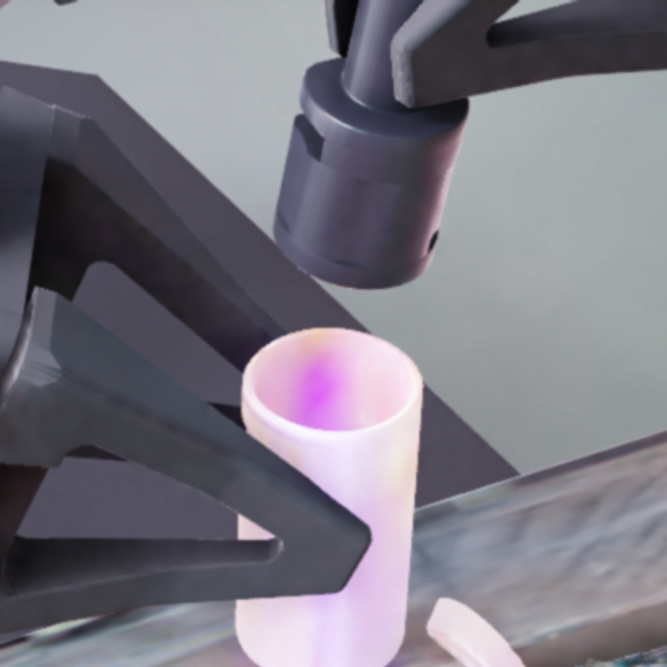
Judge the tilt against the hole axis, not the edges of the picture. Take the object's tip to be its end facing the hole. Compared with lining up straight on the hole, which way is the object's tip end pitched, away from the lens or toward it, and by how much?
Away from the lens, 2°

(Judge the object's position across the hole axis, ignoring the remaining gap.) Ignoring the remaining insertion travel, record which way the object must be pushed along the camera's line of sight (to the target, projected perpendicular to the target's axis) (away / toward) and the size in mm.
Toward, 1.2 mm

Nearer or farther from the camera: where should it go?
nearer

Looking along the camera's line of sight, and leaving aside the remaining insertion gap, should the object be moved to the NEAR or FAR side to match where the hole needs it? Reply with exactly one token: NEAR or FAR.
NEAR

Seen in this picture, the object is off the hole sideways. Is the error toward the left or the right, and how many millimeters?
Toward the right, 2.0 mm

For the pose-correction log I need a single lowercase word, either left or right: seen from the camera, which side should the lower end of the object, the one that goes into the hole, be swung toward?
right
